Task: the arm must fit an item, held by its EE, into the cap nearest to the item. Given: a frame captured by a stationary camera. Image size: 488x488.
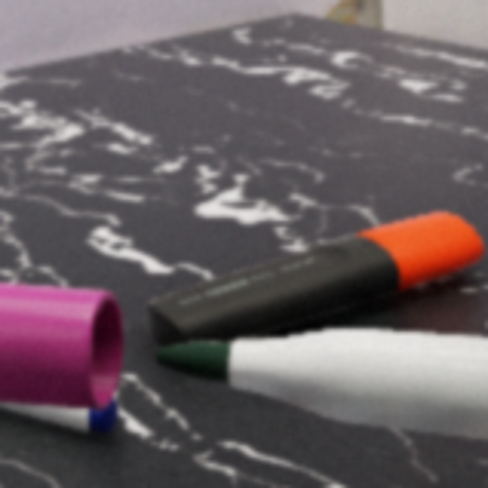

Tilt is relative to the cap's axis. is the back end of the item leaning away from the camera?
yes
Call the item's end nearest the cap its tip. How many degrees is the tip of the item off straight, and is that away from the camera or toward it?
4°, toward the camera
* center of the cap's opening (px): (106, 350)
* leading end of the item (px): (155, 355)
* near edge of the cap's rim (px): (91, 349)
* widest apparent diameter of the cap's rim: 102 px
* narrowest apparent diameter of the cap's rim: 30 px
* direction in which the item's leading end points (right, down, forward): [-0.95, -0.05, 0.31]
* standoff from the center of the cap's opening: 4.6 mm
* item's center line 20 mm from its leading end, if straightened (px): (386, 375)
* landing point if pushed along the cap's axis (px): (106, 351)
